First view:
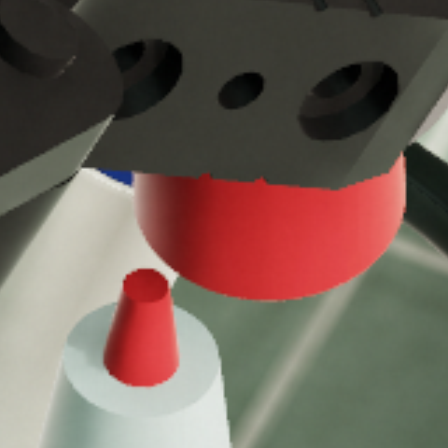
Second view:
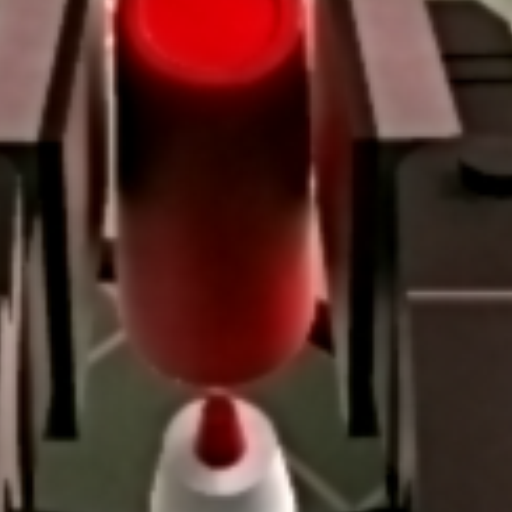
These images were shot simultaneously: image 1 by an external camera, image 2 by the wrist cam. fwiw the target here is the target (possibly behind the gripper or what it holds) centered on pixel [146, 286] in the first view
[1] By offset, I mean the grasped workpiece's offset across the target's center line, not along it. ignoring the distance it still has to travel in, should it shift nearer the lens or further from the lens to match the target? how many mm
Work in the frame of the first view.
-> nearer the lens, 4 mm
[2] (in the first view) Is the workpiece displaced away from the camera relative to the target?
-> Yes
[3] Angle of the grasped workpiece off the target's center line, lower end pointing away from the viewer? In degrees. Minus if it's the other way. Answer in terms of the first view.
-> 2.1
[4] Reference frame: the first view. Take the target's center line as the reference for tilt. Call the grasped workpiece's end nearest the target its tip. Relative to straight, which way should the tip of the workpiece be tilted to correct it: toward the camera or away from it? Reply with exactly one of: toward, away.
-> toward
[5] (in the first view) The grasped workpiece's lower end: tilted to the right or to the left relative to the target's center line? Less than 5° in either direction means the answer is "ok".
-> ok
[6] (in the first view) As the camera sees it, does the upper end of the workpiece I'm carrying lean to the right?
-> No
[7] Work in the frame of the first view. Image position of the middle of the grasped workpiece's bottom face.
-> [269, 197]
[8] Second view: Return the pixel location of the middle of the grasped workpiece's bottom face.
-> [215, 299]
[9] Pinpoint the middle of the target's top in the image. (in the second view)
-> [219, 409]
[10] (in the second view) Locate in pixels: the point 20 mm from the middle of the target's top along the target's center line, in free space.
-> [215, 291]
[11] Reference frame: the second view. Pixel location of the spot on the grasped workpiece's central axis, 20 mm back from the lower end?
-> [213, 185]
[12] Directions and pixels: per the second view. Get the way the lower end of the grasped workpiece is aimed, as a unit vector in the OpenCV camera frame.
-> [-0.02, 0.66, 0.75]
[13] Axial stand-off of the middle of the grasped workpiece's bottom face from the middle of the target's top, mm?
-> 5 mm
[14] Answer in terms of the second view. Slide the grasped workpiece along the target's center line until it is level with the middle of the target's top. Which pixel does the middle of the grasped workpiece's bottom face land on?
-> [216, 329]
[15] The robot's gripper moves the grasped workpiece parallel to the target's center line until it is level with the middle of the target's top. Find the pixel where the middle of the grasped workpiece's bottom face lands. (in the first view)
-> [264, 251]
